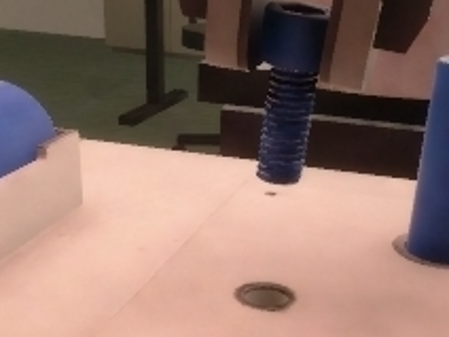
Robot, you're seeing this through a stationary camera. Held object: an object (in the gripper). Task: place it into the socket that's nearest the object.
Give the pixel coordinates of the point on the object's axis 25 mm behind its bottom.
(300, 29)
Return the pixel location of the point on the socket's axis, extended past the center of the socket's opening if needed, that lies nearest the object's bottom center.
(274, 176)
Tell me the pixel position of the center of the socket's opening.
(266, 295)
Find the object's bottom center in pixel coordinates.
(278, 177)
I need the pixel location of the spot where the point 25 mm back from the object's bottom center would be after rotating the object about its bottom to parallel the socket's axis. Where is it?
(289, 26)
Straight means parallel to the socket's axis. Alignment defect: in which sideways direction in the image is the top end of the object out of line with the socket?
Right
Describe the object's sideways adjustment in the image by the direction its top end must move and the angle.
Left, 4°
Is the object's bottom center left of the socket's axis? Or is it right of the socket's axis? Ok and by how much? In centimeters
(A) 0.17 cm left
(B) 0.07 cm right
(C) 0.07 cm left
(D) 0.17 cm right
B
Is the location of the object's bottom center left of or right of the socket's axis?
right
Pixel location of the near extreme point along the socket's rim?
(265, 306)
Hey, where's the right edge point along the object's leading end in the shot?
(301, 180)
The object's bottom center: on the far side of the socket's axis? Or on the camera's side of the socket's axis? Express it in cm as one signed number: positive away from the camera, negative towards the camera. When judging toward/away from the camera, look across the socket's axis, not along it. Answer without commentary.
-0.05
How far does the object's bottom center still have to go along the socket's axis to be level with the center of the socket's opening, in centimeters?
2.38 cm
